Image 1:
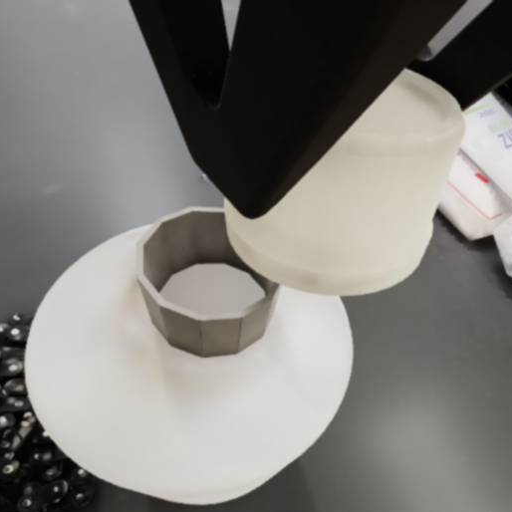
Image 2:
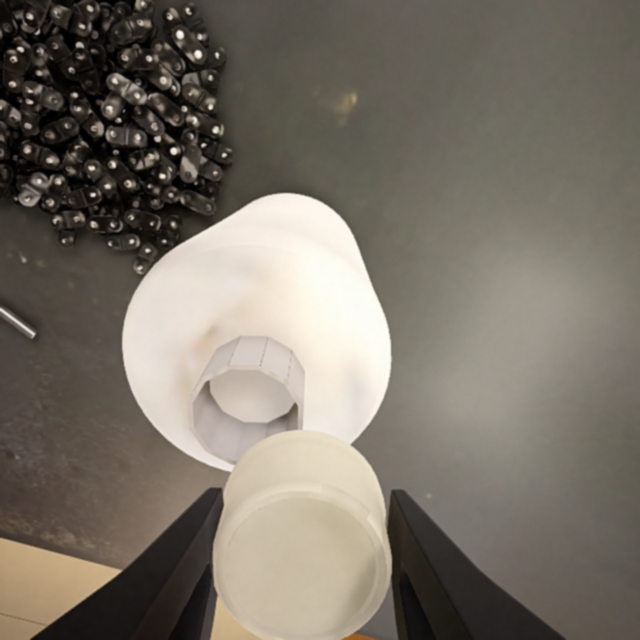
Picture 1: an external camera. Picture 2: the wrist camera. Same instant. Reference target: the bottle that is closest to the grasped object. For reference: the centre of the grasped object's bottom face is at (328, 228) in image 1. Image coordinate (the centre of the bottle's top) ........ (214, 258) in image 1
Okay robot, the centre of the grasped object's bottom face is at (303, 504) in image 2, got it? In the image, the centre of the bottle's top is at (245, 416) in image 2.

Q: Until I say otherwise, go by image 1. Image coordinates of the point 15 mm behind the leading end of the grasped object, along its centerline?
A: (339, 157)
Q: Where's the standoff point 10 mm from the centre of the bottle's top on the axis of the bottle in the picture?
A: (214, 227)
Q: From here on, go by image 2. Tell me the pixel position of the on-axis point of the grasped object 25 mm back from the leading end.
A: (301, 569)
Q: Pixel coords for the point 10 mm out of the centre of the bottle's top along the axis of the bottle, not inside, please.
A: (240, 437)
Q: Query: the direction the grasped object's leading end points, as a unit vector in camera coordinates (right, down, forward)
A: [-0.01, -0.13, 0.99]
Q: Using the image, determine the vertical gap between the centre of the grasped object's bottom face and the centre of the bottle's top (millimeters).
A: 15.9 mm
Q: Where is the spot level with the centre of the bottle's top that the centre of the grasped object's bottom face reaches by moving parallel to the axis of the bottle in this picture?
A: (305, 464)
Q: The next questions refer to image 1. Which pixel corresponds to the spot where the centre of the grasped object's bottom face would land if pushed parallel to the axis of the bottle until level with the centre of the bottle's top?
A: (310, 273)
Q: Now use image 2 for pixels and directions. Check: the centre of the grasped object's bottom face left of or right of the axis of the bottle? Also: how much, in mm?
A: Right, 18.4 mm
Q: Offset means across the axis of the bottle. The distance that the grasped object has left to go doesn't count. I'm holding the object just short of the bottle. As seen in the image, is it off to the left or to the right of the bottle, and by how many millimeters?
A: To the right, 18.4 mm
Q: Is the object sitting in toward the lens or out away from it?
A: out
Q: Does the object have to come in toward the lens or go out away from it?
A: in
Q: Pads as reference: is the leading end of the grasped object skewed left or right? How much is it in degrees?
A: Right, 0.1°
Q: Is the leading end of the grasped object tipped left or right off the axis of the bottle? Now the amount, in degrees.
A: Right, 1.5°
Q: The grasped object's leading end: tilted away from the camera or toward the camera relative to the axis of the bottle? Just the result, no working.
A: Away
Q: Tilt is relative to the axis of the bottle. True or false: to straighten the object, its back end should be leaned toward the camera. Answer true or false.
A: false
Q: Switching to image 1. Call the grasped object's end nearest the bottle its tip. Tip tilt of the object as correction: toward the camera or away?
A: As correction, the tip should be tilted 8.1° away from the camera.
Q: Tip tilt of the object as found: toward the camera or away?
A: As found, the tip is tilted 8.1° toward the camera.
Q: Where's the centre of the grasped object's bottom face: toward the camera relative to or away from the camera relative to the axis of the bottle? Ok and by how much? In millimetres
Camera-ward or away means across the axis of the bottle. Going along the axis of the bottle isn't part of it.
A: Away, 1.9 mm
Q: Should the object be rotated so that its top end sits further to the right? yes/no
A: yes
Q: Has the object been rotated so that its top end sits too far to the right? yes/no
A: no
